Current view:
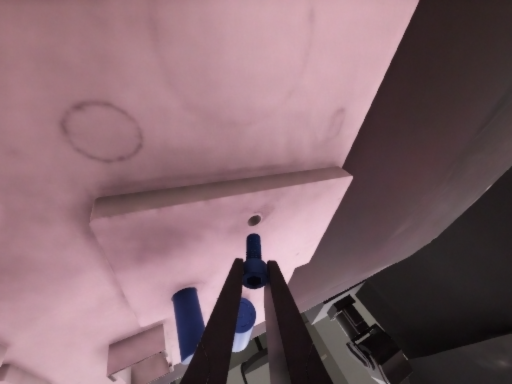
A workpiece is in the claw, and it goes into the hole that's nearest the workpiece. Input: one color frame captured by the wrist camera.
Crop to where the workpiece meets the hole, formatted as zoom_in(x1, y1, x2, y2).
zoom_in(210, 200, 320, 310)
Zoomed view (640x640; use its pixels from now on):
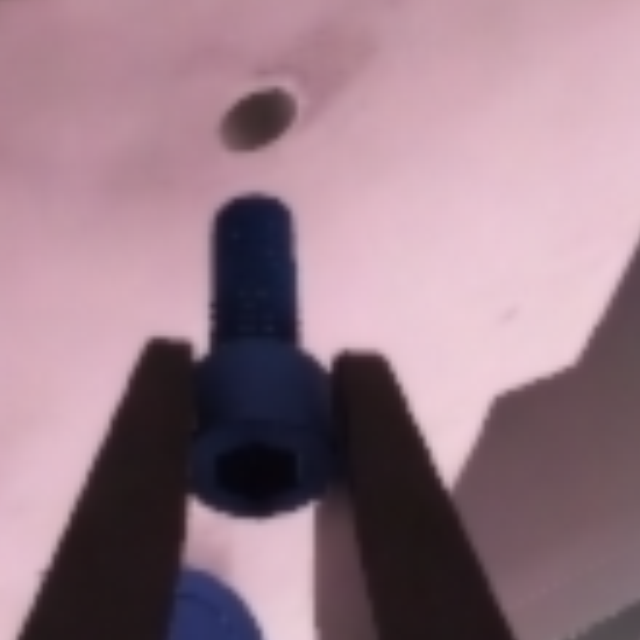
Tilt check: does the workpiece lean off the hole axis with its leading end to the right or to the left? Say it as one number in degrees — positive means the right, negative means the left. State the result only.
+19
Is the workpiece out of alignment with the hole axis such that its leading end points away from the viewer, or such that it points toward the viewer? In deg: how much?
18 deg away
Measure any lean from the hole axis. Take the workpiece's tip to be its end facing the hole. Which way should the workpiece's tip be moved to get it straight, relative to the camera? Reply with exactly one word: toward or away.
toward
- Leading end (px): (253, 220)
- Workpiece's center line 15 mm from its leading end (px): (255, 340)
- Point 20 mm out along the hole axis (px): (349, 269)
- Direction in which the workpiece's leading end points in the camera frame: [-0.02, -0.50, 0.86]
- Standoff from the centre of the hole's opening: 9.0 mm
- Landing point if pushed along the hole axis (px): (217, 156)
